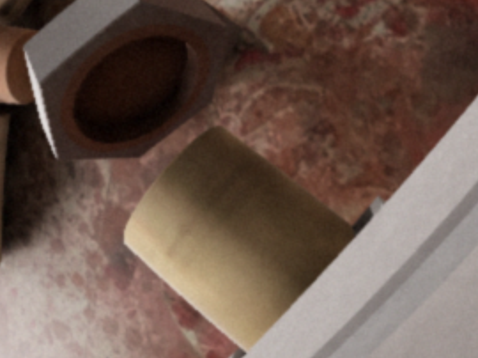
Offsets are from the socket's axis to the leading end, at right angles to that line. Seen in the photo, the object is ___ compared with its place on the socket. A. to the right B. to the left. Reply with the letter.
B
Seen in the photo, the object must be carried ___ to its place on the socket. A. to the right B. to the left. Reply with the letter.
A
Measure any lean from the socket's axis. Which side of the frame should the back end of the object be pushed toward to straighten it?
Left
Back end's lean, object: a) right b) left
a
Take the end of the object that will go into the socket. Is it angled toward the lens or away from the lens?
Toward the lens
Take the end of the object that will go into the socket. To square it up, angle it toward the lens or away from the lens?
Away from the lens
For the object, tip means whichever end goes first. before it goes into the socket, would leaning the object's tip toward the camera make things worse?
yes
